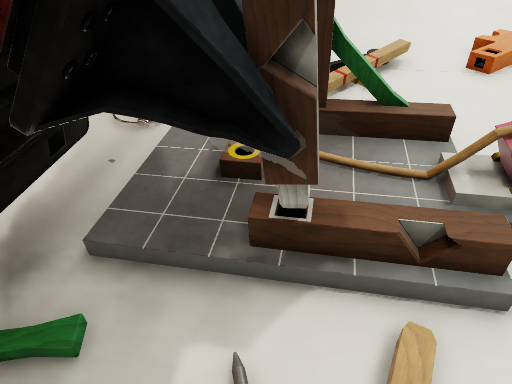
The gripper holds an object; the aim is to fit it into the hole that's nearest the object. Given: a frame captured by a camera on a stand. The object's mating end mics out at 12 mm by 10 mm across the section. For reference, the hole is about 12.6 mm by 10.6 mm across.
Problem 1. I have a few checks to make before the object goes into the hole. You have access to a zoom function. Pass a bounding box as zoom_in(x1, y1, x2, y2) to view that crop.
zoom_in(240, 150, 340, 250)
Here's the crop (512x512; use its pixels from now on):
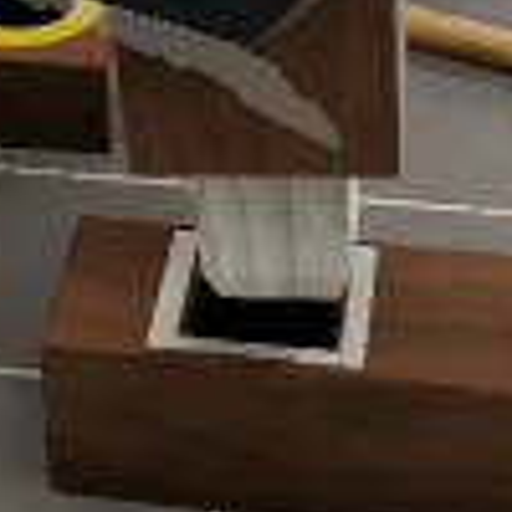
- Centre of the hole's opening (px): (264, 295)
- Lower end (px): (283, 268)
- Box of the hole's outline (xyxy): [177, 247, 348, 347]
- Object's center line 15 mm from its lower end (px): (273, 120)
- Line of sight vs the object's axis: 50°
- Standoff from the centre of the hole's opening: 6 mm
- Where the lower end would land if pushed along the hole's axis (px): (281, 323)

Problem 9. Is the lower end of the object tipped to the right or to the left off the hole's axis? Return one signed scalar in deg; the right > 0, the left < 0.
+4

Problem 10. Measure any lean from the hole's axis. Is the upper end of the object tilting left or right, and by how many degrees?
Left, 4 degrees

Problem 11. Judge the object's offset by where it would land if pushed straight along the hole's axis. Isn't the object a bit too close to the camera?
Yes

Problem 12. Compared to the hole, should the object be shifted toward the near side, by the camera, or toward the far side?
Toward the far side, 4 mm.

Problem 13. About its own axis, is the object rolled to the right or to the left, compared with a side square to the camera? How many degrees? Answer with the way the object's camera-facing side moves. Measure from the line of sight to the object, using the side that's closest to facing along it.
Left, 7°

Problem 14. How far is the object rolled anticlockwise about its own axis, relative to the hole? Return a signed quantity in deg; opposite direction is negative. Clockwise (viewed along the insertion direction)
+2

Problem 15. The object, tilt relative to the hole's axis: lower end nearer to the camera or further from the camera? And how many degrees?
0°
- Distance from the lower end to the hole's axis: 4 mm
